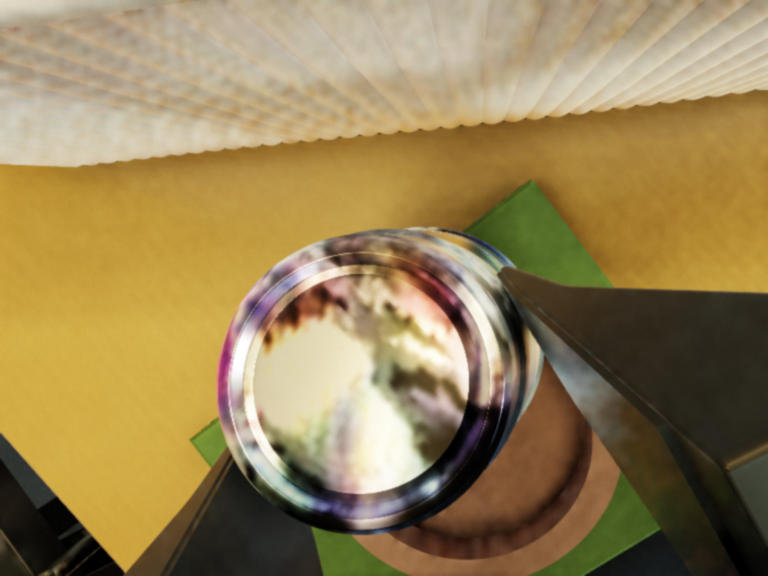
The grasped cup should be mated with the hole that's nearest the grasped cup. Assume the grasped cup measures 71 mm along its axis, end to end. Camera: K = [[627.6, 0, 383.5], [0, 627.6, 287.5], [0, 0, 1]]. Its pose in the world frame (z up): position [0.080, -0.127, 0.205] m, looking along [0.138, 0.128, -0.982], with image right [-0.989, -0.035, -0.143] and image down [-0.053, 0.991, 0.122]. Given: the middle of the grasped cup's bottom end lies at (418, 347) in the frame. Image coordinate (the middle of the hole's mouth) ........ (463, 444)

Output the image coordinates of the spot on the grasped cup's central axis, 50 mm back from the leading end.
(378, 366)

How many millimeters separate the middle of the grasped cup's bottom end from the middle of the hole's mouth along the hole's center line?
9 mm

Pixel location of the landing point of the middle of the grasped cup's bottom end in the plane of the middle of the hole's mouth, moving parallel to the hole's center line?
(421, 340)

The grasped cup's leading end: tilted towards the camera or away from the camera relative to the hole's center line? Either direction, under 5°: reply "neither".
Away

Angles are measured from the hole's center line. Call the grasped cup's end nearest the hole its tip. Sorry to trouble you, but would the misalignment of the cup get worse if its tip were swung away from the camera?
Yes

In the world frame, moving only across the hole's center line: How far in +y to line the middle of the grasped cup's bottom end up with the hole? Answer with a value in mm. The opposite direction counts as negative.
29

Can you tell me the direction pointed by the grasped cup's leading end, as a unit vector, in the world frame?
[-0.07, 0.14, -0.99]

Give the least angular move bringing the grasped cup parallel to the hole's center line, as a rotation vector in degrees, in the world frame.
[-8, -4, 0]

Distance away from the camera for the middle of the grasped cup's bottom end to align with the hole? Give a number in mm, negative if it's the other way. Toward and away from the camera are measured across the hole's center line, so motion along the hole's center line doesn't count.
27

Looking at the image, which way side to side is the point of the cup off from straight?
Right

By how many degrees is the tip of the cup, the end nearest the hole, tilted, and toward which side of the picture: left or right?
5° to the right

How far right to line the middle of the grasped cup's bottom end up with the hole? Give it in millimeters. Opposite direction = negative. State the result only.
17

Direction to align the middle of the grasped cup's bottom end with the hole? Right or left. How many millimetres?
Right, 17 mm
